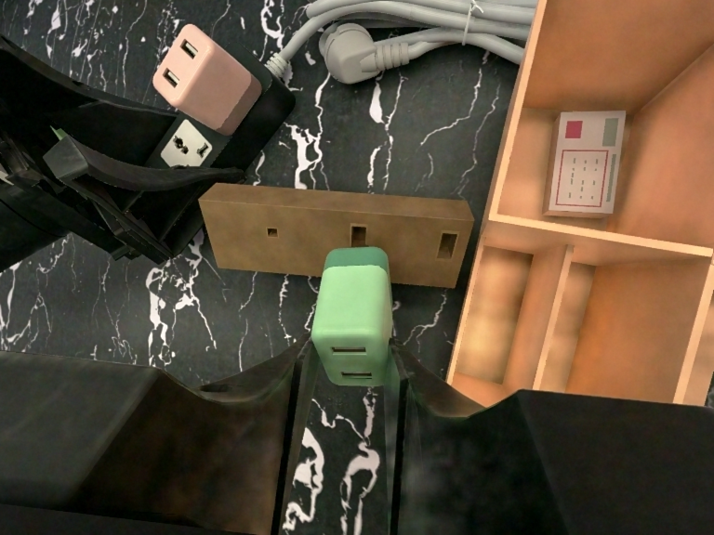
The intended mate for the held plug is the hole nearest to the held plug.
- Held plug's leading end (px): (364, 254)
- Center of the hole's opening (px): (358, 239)
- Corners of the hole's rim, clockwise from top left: (351, 226), (366, 227), (364, 252), (351, 251)
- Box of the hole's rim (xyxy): [351, 226, 366, 252]
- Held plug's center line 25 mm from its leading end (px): (360, 291)
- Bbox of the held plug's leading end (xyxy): [356, 243, 371, 265]
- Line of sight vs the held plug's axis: 42 deg
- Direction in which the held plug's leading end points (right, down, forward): [0.09, -0.70, 0.71]
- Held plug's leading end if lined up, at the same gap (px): (357, 243)
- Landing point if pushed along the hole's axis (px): (364, 250)
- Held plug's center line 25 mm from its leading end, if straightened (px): (360, 286)

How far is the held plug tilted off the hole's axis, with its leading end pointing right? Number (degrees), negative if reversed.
-1

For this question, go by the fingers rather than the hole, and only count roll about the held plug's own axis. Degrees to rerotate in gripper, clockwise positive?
+9°

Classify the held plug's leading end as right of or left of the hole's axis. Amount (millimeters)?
4.0 mm right

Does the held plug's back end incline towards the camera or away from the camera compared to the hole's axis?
Away

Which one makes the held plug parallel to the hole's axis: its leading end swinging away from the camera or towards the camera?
Away

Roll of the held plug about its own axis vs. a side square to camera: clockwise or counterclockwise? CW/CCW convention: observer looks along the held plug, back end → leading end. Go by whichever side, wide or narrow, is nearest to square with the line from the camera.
Counterclockwise

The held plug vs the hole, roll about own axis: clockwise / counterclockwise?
Counterclockwise

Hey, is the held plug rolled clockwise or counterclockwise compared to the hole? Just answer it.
Counterclockwise

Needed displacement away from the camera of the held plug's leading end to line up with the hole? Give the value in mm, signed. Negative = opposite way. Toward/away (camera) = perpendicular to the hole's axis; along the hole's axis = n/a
-6.1
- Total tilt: 7 deg
